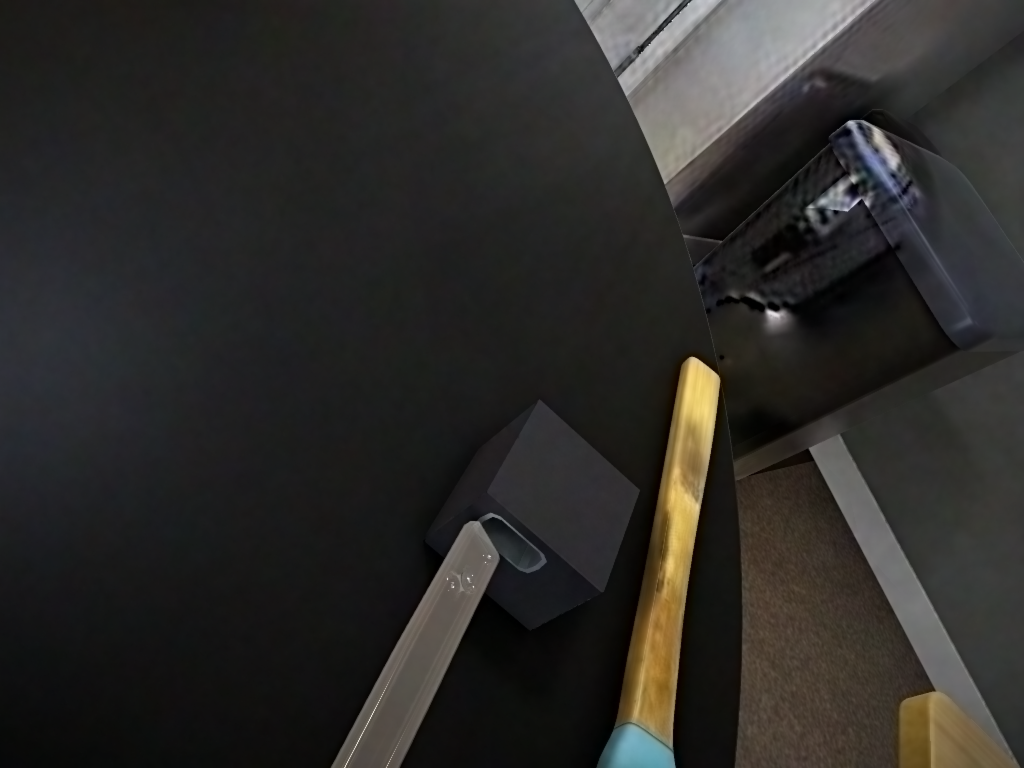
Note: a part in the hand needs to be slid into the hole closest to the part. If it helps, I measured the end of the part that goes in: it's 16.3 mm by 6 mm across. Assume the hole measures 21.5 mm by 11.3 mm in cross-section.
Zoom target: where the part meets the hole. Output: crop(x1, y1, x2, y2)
crop(360, 440, 610, 690)
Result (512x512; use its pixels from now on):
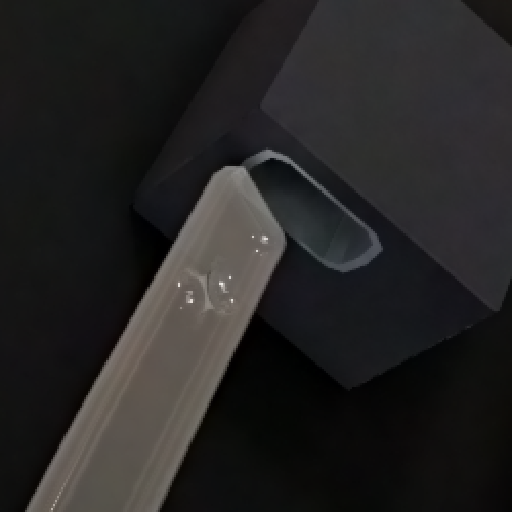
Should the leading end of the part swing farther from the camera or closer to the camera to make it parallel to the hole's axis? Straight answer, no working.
closer
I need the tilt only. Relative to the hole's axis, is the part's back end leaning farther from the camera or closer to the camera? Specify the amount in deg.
closer, 7°
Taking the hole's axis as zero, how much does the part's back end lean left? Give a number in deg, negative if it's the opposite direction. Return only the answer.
0
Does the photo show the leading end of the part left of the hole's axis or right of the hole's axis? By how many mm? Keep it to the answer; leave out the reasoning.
left, 7.6 mm
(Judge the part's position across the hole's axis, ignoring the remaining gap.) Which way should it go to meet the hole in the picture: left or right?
Right
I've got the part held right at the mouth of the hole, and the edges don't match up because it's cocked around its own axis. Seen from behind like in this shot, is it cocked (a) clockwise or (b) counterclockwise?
a
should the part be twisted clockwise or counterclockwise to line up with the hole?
counterclockwise
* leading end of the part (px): (253, 202)
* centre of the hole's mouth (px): (306, 212)
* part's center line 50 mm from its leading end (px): (120, 451)
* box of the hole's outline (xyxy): [242, 158, 371, 263]
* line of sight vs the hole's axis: 50°
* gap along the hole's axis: 3.1 mm
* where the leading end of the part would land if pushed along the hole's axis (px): (261, 187)
